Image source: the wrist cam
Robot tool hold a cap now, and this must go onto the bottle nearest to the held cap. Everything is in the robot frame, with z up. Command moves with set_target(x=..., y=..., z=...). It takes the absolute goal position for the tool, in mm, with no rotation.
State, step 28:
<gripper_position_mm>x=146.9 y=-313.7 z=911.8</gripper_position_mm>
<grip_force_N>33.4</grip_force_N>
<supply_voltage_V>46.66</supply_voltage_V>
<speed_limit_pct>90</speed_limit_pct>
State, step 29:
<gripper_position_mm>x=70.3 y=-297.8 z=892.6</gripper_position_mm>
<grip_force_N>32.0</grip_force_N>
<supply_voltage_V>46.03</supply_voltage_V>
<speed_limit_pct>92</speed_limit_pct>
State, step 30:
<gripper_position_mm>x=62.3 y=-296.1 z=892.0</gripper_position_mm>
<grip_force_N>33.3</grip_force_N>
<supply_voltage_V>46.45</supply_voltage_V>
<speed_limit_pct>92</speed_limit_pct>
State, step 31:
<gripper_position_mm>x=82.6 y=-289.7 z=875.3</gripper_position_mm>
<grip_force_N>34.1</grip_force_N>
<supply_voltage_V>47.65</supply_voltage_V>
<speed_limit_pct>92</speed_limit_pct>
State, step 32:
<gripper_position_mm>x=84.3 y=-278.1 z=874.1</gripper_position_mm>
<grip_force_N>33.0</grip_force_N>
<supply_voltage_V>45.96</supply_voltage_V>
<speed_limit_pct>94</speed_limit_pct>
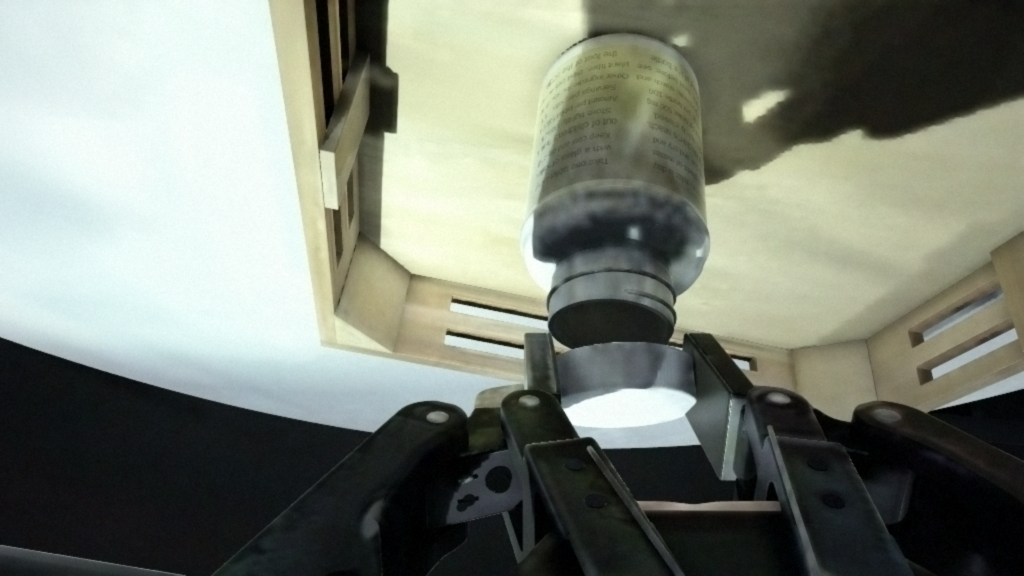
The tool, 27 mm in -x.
set_target(x=57.3, y=-278.1, z=874.1)
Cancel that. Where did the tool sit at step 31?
x=82.6 y=-289.7 z=875.3
